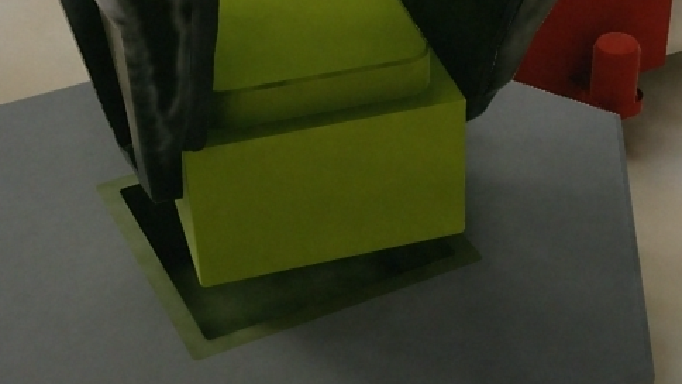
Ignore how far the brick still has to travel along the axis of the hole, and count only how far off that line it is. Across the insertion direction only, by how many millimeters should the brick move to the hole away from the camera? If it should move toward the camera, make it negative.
-1.2 mm

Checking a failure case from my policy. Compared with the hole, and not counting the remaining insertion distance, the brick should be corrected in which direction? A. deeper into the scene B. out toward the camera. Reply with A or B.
B

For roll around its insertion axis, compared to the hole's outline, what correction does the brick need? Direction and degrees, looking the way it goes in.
Counterclockwise 9.6°

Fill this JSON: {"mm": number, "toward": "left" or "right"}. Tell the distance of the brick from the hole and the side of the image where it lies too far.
{"mm": 3.0, "toward": "right"}
